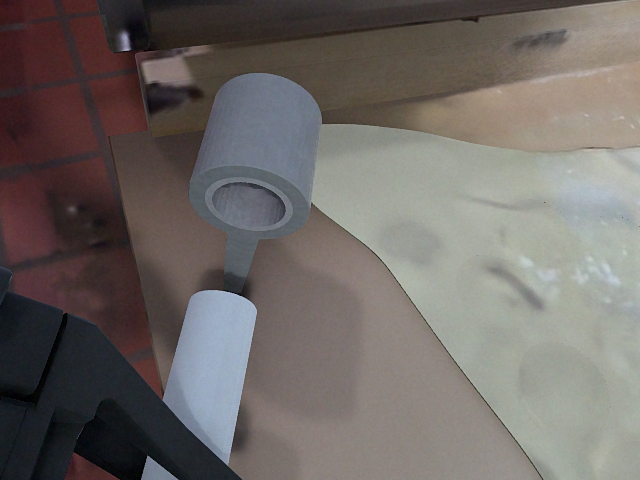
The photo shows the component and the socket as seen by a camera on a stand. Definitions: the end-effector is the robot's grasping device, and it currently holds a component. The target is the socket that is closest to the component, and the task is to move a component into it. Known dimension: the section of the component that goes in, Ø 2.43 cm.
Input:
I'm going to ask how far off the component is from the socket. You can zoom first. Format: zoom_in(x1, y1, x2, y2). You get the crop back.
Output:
zoom_in(80, 150, 410, 480)
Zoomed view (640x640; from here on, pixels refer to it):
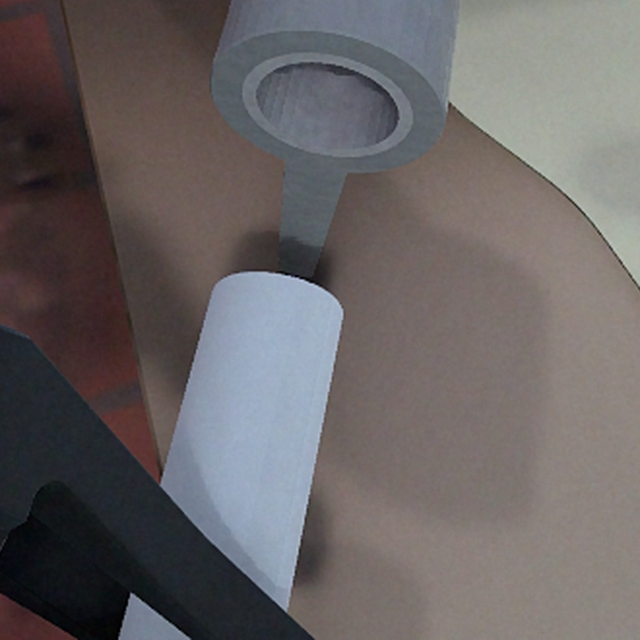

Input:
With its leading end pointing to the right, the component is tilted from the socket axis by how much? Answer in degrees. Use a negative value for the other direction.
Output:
1

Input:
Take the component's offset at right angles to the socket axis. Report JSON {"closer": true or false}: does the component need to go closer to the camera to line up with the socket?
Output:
{"closer": true}

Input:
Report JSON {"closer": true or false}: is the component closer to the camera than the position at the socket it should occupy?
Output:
{"closer": false}

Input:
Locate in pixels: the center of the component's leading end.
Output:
[278, 302]

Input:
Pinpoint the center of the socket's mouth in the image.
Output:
[327, 108]

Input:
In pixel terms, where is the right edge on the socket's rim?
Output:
[397, 123]

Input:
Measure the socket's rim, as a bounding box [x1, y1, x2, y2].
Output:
[255, 62, 398, 149]

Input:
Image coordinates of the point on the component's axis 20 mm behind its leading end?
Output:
[255, 405]

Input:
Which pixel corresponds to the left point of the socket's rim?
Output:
[256, 92]

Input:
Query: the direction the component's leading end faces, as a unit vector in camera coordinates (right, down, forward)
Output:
[0.10, -0.83, 0.55]

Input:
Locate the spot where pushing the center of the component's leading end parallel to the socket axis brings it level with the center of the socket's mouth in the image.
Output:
[311, 149]

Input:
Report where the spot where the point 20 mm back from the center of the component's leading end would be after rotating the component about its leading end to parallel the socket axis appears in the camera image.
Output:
[256, 405]
